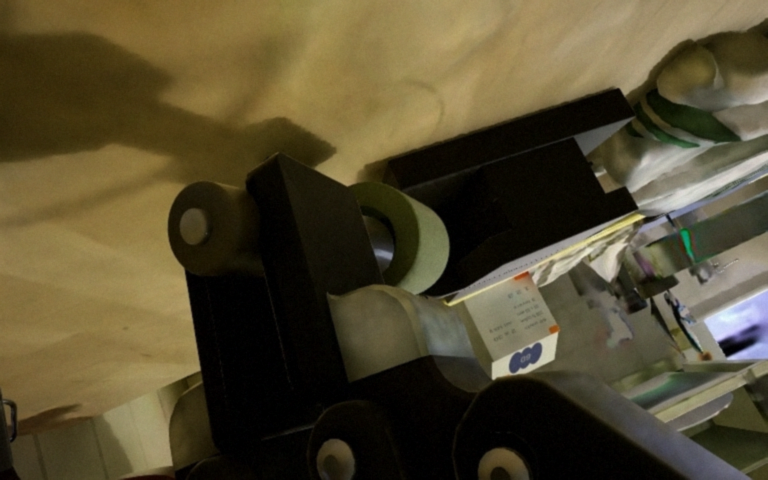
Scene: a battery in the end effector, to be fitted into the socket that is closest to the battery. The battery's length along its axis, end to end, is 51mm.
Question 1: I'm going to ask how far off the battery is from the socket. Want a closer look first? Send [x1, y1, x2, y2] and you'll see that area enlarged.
[160, 70, 460, 370]
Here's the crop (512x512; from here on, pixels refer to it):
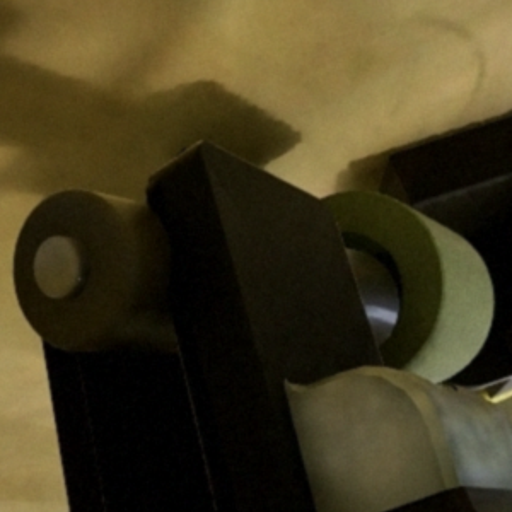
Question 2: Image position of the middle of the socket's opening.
(348,287)
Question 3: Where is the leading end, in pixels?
(356,302)
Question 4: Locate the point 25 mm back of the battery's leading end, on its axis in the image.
(249,293)
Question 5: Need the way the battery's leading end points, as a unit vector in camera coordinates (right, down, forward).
[0.43, 0.05, 0.90]
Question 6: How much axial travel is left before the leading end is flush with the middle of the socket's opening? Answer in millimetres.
4.1 mm
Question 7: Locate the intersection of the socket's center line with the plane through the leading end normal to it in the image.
(336,284)
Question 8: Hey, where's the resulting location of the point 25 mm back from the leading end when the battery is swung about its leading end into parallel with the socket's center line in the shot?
(266,283)
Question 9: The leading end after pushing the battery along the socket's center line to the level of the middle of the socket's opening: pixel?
(367,304)
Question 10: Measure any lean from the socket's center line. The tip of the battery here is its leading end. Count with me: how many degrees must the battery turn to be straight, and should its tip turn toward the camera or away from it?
4.0 degrees, away from the camera.
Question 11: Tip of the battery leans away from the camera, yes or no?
No
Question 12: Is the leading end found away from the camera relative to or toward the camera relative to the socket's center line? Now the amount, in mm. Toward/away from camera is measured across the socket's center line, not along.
toward, 3.3 mm
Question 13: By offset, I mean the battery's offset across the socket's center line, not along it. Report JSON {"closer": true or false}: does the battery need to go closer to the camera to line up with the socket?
{"closer": false}
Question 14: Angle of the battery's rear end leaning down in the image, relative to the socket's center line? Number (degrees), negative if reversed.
+3.4
